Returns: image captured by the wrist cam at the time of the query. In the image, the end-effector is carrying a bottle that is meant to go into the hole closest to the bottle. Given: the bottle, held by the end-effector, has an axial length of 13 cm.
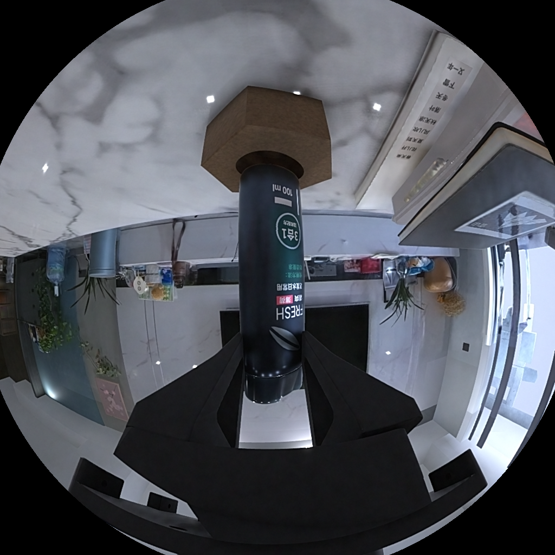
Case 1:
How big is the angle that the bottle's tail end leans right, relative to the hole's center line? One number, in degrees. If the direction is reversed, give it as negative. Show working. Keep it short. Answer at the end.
Leading end at [270, 175]
50 mm back along its center line: [271, 256]
If it were straight, that would be at [273, 256]
The difference has a component of 1.2 px left
At about 1.83 px/mm, that's 1.2 / 1.83 = 0.7 mm
Its tail end leans asin(0.7 / 50) = 1° that way, so its leading end points right
Answer: -1
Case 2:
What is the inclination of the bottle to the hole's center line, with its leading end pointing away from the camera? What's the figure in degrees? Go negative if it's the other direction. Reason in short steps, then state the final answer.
If it were straight, the bottle would be seen about 60° from end-on
It's seen about 61° from end-on
Its tail end leans 61 - 60 = 1° farther from the camera, so its leading end points closer to the camera
Answer: -1
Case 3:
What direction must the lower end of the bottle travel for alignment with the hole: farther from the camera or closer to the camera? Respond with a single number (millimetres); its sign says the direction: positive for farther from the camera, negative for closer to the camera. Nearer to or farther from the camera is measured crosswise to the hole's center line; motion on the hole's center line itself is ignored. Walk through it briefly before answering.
Leading end at [270, 175], hole at [271, 169]
Gap along the axis ≈ 1.9 mm
Pushed straight in, it lands at [270, 172]
Its miss has a component of 3.0 px farther from the camera
Scale that way ≈ 0.84 px/mm
Offset = 3.0 / 0.84 = 3.6 mm
Answer: -3.6
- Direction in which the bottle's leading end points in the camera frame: [-0.02, -1.00, 0.01]
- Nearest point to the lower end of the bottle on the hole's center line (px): [271, 172]
